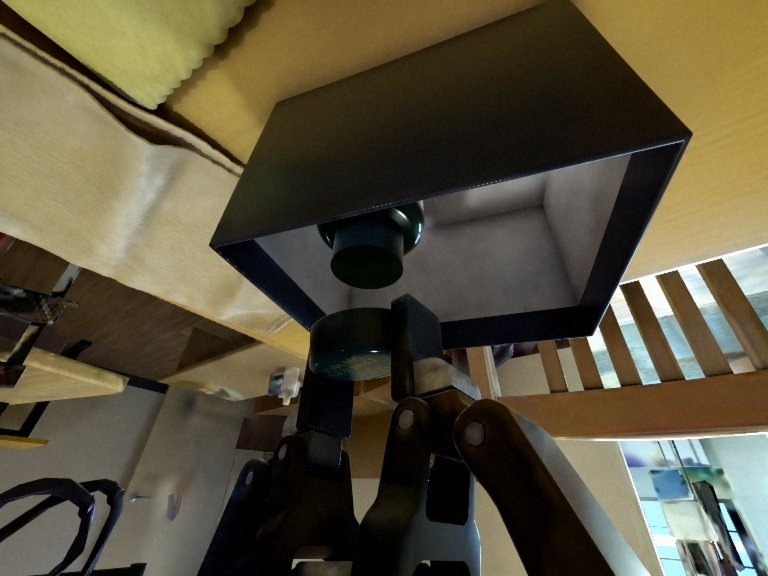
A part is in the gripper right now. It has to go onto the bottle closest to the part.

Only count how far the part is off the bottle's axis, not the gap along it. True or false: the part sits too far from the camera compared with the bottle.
True
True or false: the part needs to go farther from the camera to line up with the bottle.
False
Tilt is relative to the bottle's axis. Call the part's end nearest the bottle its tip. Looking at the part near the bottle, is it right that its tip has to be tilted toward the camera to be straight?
No
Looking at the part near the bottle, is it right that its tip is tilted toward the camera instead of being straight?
Yes
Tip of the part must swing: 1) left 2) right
2
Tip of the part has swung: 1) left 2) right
1
